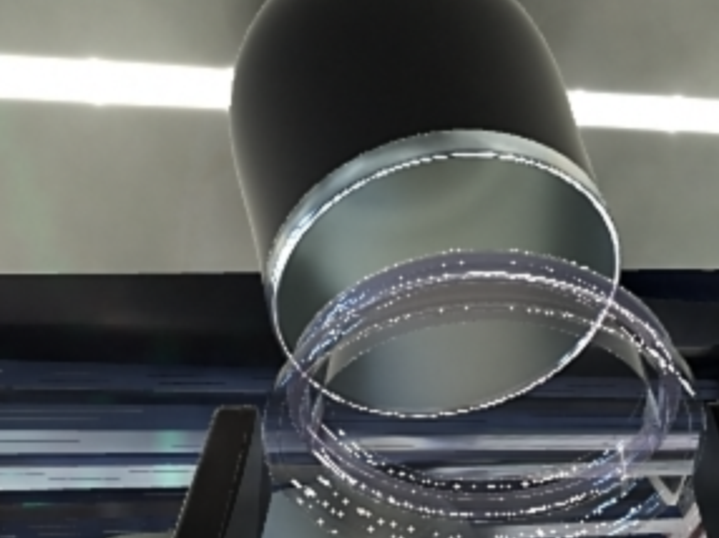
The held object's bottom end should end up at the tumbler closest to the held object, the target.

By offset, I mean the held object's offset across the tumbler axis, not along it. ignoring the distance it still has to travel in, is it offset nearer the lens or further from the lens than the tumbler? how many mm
nearer the lens, 8.7 mm

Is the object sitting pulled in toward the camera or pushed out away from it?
Pulled in toward the camera, 8.7 mm.

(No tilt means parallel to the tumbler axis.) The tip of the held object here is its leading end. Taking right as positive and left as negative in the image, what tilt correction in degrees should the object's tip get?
-12°

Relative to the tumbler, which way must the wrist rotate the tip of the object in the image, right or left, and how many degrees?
Left, 12 degrees
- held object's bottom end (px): (486, 385)
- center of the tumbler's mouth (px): (453, 301)
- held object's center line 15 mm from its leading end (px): (487, 449)
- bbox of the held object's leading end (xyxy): [299, 247, 668, 489]

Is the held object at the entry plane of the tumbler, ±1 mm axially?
no
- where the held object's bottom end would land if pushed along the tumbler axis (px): (452, 271)
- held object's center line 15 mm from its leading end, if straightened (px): (504, 446)
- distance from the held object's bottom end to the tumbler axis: 8.9 mm
